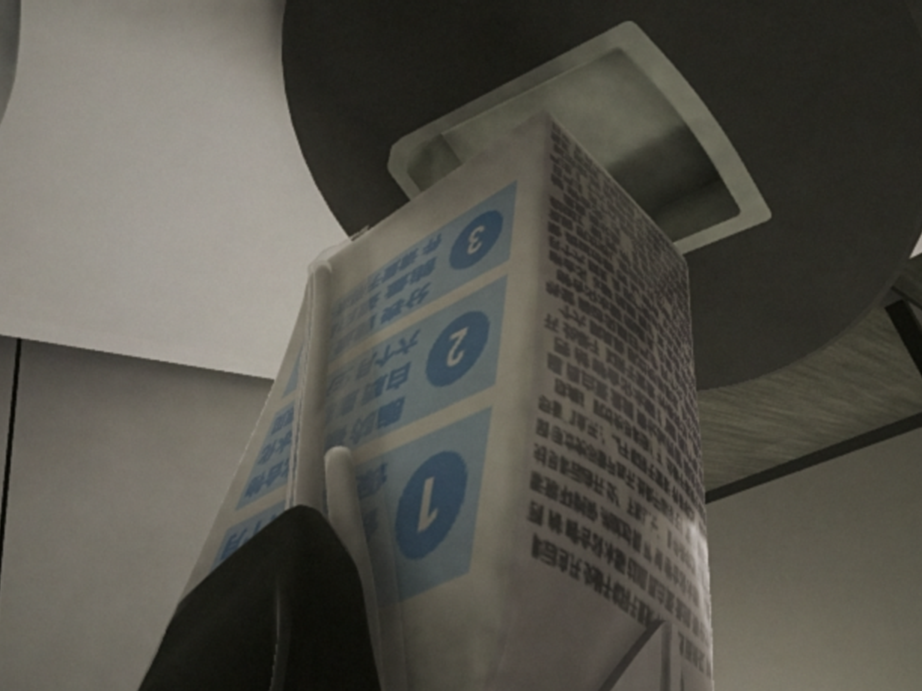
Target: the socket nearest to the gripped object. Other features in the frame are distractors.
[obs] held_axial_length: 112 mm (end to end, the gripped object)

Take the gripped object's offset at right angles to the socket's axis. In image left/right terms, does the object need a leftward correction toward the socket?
No
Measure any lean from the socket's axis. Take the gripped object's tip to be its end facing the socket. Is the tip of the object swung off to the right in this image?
No.
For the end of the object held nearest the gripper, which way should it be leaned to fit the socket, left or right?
left
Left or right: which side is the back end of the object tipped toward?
Right
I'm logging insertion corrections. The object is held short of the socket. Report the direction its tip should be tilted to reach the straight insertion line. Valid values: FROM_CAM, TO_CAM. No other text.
TO_CAM
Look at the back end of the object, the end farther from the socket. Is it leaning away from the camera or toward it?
Toward it
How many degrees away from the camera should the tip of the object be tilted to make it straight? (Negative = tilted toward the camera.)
-13°
